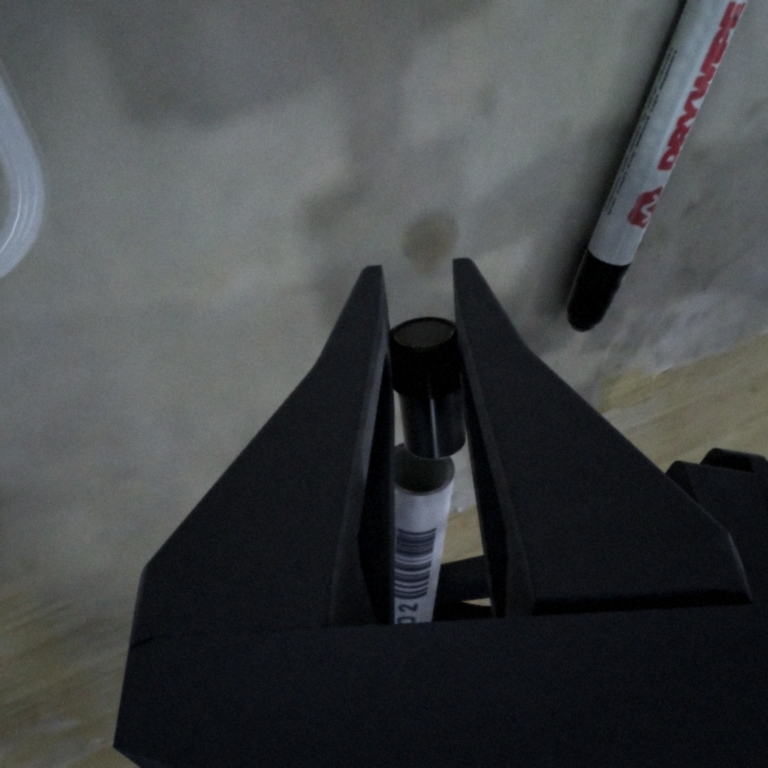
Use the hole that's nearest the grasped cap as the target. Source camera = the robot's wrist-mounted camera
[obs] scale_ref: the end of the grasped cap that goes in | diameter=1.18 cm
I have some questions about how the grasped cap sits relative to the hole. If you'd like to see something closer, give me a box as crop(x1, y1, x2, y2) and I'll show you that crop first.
crop(320, 260, 600, 540)
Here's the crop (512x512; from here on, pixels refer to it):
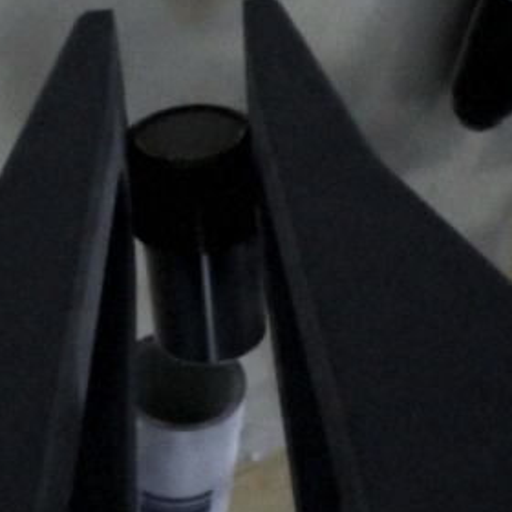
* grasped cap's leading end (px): [210, 333]
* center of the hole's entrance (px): [180, 379]
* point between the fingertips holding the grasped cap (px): [181, 48]
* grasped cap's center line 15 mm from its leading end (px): [197, 210]
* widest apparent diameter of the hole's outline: 115 px
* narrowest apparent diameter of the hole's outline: 86 px
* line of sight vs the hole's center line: 41°
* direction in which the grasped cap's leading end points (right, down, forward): [0.12, 0.85, 0.52]
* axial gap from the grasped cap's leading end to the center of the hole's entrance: 5.0 mm
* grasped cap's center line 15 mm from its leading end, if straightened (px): [224, 228]
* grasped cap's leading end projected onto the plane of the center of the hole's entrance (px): [206, 365]

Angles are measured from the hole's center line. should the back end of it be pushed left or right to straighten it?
right

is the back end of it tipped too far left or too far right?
left

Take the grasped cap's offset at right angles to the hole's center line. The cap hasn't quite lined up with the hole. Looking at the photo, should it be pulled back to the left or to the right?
It should be pulled back to the left.

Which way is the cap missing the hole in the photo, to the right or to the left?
It's missing it to the right.

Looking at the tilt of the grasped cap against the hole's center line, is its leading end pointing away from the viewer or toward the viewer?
toward

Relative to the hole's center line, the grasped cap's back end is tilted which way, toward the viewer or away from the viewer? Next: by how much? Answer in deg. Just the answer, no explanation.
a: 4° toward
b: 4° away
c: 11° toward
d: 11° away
d

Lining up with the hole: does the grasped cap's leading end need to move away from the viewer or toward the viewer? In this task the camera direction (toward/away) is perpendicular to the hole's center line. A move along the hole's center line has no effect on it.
toward

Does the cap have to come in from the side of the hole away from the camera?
Yes
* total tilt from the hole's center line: 15°
